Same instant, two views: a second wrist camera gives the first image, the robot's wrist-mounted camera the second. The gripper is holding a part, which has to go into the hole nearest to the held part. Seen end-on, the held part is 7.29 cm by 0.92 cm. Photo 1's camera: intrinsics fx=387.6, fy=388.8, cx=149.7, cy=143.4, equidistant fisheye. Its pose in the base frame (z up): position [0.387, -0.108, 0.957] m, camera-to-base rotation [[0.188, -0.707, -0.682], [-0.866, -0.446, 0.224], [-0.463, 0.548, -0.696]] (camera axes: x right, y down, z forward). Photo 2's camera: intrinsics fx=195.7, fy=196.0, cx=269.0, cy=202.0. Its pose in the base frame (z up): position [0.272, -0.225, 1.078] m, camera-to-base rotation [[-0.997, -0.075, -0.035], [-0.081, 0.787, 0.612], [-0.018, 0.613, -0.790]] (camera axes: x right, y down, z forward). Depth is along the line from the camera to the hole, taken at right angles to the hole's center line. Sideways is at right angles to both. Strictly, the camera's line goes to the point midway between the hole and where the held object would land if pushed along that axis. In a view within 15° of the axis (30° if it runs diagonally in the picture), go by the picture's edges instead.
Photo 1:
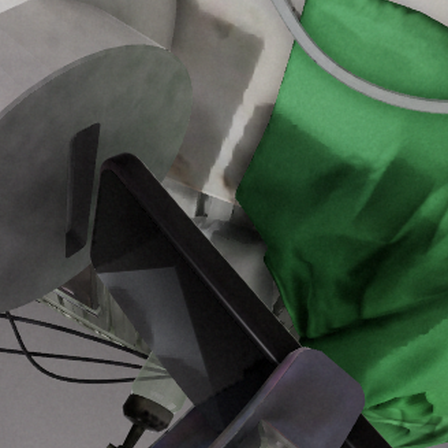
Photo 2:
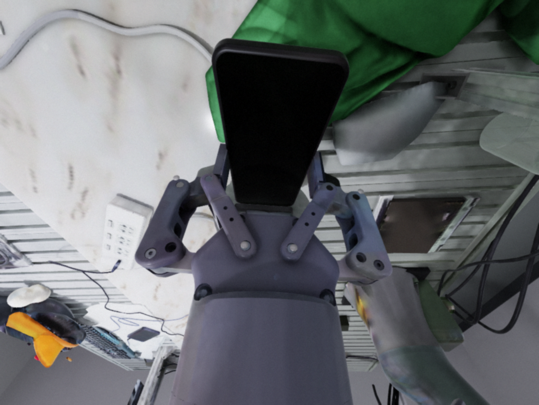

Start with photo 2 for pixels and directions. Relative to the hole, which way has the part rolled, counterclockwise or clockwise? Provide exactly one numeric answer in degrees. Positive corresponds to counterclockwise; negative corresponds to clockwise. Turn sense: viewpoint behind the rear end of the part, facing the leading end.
+1
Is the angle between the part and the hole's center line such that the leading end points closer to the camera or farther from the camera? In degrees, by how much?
Farther, 10°
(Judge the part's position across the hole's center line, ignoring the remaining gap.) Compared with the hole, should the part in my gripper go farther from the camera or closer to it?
It should go closer to the camera.
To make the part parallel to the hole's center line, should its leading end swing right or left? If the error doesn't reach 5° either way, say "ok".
ok
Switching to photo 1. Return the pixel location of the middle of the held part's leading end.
(101, 210)
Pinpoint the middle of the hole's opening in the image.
(79, 203)
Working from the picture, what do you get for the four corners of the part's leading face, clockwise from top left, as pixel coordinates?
(99, 157), (122, 148), (104, 247), (87, 255)
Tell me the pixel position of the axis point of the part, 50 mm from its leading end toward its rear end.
(184, 320)
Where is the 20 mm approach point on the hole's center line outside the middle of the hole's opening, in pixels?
(115, 239)
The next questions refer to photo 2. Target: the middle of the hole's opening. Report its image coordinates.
(263, 209)
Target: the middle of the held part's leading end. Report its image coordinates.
(264, 202)
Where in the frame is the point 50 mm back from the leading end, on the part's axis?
(267, 181)
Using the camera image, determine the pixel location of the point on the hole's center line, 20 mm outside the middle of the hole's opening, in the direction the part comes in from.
(264, 199)
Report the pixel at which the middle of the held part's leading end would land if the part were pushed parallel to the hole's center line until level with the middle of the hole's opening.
(264, 206)
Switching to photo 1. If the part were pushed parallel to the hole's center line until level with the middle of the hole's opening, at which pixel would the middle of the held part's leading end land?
(88, 197)
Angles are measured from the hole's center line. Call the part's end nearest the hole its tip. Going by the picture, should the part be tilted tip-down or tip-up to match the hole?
tip-down
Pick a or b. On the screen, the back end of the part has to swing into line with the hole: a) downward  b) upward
b
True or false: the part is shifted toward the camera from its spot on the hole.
False
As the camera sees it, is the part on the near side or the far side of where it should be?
the far side
